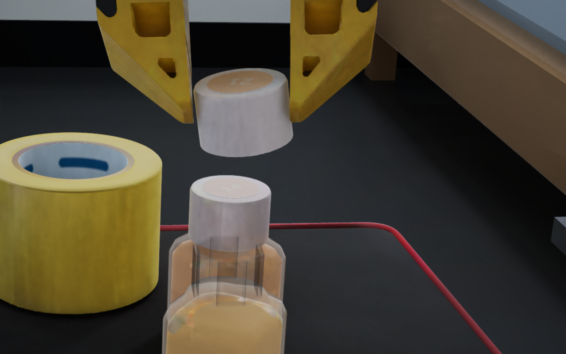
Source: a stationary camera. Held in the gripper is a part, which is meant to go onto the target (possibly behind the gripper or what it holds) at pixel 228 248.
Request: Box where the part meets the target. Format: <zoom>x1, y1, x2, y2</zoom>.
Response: <zoom>80, 50, 360, 330</zoom>
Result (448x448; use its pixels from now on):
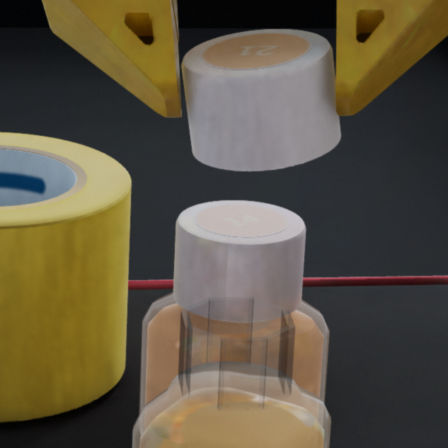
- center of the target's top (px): (237, 318)
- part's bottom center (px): (266, 144)
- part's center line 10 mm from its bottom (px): (261, 95)
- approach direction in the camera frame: [-0.06, 0.94, 0.34]
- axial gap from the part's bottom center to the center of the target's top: 36.4 mm
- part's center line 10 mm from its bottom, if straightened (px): (269, 94)
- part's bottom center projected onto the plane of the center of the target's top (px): (257, 321)
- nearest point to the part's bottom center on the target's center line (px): (247, 141)
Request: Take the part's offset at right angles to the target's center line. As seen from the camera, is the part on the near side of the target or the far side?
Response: near
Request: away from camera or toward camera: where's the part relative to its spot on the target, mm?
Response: toward camera, 1.0 mm
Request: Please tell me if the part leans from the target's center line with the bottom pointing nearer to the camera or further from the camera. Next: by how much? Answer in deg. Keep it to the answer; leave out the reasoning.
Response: 3 deg further
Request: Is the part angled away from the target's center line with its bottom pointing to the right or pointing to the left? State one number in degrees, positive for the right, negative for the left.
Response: 9
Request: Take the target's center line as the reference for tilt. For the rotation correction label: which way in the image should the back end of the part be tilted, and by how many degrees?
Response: Right, 9°
